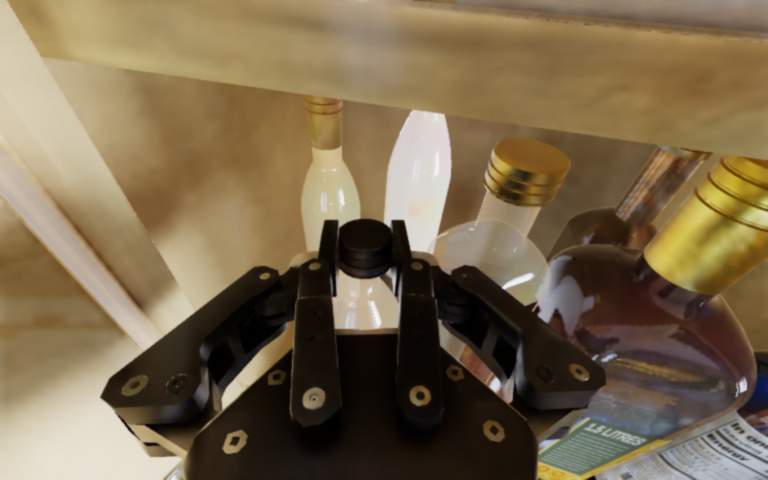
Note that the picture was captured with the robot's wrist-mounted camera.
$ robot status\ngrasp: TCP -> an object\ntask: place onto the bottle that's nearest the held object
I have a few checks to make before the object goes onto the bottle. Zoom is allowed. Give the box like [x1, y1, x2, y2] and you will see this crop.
[320, 210, 440, 330]
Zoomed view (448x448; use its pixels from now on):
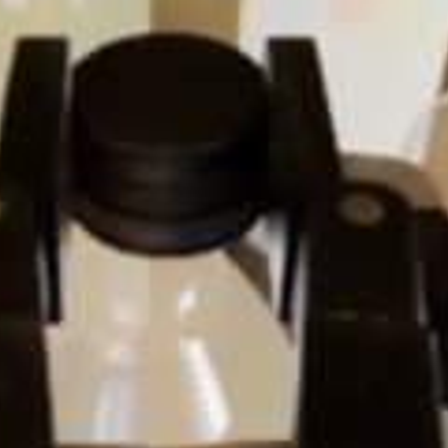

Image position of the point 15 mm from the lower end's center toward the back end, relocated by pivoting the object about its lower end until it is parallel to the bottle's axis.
[169, 116]

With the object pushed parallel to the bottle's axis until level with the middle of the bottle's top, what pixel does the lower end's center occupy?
[167, 207]

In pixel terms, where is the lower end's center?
[167, 191]

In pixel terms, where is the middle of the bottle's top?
[144, 198]

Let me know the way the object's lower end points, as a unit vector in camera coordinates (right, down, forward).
[-0.04, 0.81, 0.58]

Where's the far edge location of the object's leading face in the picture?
[167, 130]

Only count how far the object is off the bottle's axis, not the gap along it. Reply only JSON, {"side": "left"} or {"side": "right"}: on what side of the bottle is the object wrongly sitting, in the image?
{"side": "right"}

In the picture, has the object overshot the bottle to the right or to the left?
It has overshot to the right.

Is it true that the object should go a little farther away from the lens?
Yes

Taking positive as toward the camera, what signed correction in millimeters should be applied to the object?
-2 mm

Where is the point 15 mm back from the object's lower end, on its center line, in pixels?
[168, 108]

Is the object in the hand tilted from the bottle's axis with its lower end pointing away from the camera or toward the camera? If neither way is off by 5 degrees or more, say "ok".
toward

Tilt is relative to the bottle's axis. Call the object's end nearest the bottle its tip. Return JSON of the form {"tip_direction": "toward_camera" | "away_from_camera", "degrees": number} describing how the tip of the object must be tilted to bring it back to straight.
{"tip_direction": "away_from_camera", "degrees": 7}
